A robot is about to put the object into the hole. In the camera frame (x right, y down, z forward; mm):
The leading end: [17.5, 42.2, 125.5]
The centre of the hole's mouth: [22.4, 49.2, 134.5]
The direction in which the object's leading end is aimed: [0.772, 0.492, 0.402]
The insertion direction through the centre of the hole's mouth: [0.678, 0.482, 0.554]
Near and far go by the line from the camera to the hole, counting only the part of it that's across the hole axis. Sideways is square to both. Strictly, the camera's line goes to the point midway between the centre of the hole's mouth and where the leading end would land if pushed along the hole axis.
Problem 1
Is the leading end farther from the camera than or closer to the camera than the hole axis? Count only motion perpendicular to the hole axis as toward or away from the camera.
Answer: closer
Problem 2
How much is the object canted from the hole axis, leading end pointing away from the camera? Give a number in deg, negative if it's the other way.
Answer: -10
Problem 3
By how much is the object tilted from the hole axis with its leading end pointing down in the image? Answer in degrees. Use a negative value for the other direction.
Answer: 0
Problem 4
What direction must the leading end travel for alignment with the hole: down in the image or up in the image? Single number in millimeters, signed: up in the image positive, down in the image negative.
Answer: -1.9
